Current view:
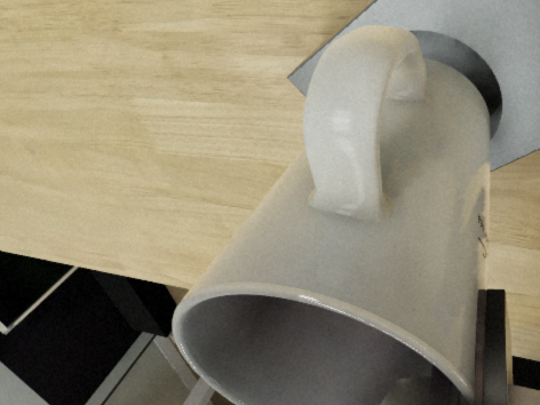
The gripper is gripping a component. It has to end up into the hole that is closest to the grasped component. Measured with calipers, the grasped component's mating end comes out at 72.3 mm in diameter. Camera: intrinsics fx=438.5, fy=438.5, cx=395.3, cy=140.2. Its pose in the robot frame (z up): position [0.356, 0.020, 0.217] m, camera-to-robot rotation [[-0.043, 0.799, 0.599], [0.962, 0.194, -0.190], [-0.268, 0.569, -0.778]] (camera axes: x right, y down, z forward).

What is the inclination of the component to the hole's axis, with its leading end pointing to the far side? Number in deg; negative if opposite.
-1
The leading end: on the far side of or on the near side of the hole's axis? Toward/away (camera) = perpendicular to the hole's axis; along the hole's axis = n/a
Far side
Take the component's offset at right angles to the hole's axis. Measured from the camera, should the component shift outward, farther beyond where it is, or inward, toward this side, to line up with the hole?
Inward
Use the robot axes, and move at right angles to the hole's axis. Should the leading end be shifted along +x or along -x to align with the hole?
-x
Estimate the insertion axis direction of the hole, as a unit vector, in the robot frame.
[0.00, 0.00, -1.00]
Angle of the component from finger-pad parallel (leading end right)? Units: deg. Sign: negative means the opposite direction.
4
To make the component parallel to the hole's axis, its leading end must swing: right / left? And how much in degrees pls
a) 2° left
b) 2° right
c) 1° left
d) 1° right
b
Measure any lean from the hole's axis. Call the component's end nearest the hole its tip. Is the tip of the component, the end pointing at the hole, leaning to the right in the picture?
No
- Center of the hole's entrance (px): (423,104)
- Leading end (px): (418,120)
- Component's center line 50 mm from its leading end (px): (392,189)
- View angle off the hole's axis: 33°
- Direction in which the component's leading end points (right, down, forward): [0.24, -0.59, 0.77]
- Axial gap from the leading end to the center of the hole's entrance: 1 mm
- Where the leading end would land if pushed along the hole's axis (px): (419,118)
